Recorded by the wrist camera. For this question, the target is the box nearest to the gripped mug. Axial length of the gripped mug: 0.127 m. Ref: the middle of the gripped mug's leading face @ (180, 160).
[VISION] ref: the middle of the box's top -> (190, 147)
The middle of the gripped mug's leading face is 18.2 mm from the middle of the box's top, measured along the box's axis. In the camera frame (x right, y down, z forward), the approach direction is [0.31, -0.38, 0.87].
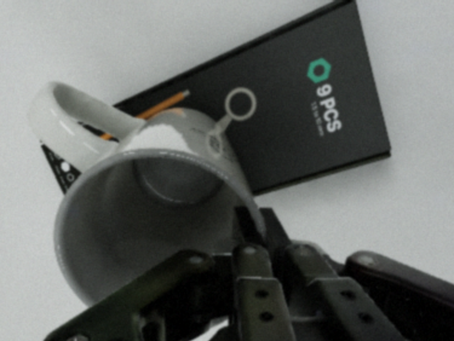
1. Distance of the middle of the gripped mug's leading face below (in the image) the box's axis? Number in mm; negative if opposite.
+5

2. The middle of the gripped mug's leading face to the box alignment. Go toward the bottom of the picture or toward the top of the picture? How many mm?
5 mm up

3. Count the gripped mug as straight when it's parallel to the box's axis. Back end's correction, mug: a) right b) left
b

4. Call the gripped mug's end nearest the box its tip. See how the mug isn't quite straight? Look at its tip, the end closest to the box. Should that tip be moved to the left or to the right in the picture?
Right

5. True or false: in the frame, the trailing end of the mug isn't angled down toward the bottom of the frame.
False

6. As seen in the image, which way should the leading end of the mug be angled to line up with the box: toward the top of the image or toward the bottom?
bottom

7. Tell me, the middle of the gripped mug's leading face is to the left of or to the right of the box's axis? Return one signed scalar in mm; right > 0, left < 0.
-1

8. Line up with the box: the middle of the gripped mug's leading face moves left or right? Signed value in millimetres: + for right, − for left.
+1
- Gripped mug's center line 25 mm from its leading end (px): (178, 172)
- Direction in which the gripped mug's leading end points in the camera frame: [0.08, -0.46, 0.89]
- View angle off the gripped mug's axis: 17 degrees
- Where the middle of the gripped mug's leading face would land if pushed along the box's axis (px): (188, 155)
